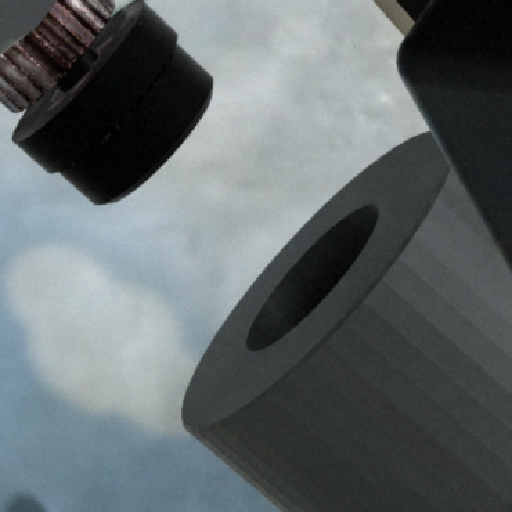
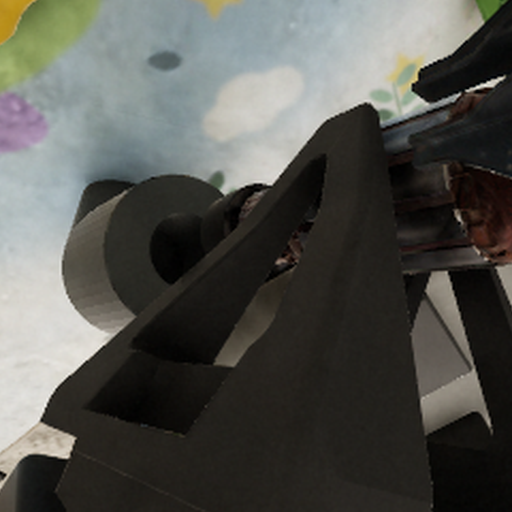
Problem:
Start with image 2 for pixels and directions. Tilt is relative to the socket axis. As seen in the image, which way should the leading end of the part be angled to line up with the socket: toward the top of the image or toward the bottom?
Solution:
bottom
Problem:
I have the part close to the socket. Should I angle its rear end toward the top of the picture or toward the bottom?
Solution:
Top
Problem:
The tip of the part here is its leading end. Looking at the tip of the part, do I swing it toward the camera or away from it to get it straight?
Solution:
Toward
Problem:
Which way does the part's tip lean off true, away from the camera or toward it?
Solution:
Away
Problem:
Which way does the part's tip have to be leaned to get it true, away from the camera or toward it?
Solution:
Toward
